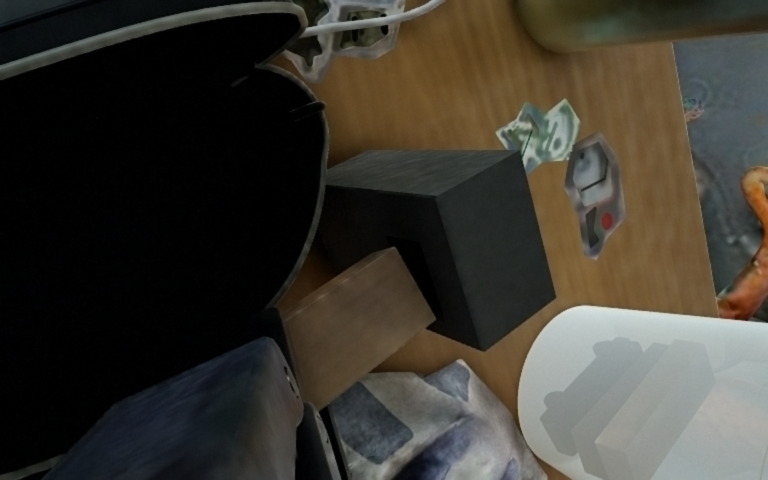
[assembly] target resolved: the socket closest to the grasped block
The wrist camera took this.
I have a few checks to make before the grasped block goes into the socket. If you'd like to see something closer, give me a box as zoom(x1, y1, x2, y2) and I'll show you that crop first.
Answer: zoom(220, 110, 500, 390)
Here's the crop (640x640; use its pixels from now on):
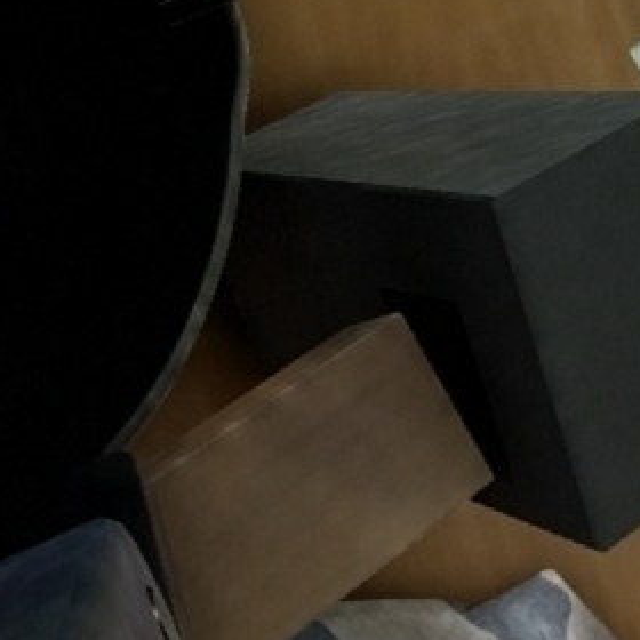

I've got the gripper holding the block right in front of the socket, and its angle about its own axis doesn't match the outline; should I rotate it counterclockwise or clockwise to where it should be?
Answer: Rotate it 16° clockwise.

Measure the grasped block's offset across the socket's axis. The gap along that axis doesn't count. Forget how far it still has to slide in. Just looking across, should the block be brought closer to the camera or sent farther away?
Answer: farther away

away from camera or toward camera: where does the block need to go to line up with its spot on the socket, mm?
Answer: away from camera, 4.9 mm

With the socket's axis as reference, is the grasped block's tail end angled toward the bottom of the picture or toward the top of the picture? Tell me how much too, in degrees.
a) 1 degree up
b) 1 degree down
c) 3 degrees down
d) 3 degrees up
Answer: c

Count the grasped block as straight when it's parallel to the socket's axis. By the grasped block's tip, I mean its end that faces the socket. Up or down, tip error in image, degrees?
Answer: Up 3°

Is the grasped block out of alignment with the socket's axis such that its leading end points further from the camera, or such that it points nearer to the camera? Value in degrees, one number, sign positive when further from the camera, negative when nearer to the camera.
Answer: 1

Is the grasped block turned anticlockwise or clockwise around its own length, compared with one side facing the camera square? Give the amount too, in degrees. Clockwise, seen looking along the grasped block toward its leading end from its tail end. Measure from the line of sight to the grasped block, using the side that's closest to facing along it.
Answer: 13 degrees clockwise

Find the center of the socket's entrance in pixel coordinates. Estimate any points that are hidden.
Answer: [446, 384]

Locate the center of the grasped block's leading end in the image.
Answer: [420, 399]

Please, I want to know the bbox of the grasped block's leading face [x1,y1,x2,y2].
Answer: [348, 309, 497, 481]

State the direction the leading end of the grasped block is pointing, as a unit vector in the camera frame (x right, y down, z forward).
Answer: [0.74, -0.48, 0.47]

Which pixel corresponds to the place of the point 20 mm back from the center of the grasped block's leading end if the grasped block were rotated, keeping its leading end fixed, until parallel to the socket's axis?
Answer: [297, 477]

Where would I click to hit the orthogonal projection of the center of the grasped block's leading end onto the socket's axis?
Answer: [407, 409]

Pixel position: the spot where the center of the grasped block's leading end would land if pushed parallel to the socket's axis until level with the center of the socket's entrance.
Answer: [460, 374]
